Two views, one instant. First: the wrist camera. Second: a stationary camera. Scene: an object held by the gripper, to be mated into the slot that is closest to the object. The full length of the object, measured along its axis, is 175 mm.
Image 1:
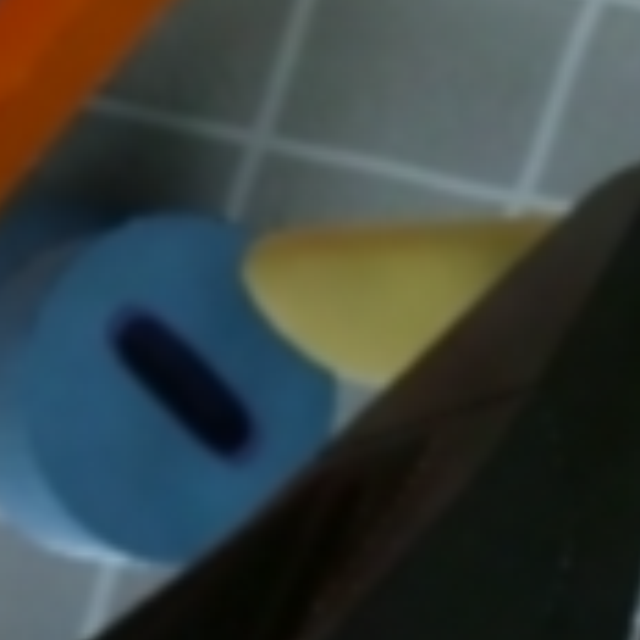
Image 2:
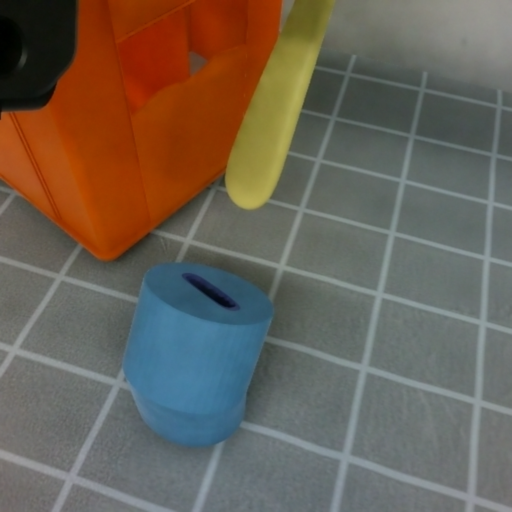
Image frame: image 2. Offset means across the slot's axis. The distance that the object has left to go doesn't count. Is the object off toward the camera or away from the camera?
away from the camera

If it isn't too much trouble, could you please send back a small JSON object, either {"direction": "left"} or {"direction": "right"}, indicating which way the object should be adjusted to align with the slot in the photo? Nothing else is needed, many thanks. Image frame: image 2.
{"direction": "left"}

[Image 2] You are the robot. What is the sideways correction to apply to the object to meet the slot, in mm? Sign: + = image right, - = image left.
-1.2 mm

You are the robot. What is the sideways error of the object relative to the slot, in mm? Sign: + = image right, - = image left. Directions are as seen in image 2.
+1.2 mm

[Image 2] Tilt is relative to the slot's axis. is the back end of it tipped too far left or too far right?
right

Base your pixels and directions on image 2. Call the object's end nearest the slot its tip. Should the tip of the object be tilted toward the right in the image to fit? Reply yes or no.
yes

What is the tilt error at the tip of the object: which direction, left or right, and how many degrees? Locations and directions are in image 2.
Left, 3°
